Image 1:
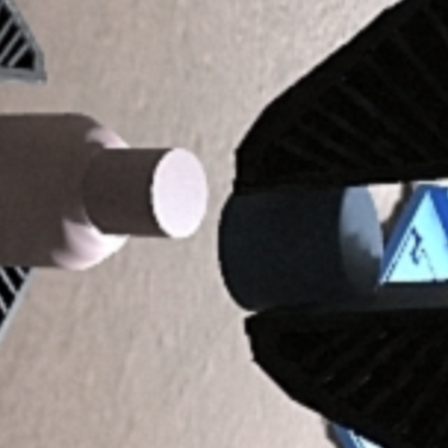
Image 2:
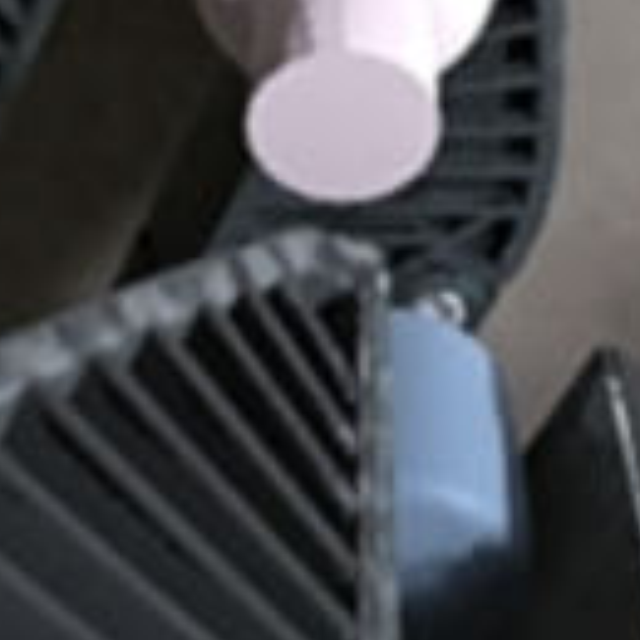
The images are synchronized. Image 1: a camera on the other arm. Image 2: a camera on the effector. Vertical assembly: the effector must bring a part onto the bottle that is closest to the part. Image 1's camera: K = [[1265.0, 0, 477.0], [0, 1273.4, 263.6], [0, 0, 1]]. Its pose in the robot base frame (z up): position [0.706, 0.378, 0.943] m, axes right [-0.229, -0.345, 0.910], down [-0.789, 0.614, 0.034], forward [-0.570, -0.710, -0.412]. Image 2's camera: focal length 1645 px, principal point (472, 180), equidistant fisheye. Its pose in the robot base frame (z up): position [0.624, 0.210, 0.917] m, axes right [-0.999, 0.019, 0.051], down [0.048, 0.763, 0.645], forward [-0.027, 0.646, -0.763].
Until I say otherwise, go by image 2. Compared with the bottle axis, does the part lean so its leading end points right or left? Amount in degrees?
0°

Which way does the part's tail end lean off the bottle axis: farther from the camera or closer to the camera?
closer

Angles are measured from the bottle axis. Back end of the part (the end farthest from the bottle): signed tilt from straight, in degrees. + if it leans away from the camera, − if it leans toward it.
-9°

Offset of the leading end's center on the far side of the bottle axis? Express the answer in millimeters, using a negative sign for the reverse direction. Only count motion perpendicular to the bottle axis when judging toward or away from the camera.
9.0

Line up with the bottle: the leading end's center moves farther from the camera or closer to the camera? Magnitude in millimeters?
9.0 mm closer
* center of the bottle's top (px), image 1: (180, 193)
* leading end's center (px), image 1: (244, 249)
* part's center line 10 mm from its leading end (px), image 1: (321, 244)
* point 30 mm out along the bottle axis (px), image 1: (386, 196)
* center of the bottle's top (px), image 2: (343, 129)
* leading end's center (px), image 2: (379, 409)
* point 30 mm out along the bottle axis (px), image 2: (339, 530)
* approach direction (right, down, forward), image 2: [-0.05, -0.64, 0.76]
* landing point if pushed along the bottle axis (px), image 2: (377, 240)
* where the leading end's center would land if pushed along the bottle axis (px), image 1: (147, 245)
